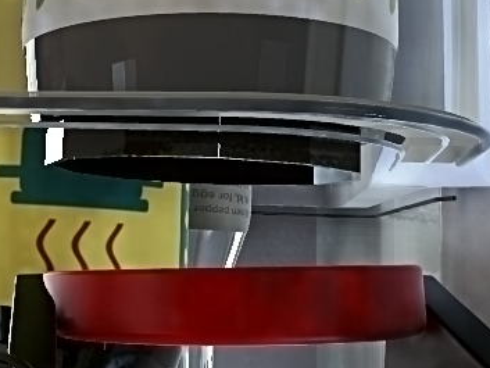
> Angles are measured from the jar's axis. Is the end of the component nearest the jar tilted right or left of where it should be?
left

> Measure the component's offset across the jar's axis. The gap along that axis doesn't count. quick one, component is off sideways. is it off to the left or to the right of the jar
to the right

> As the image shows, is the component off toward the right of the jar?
Yes
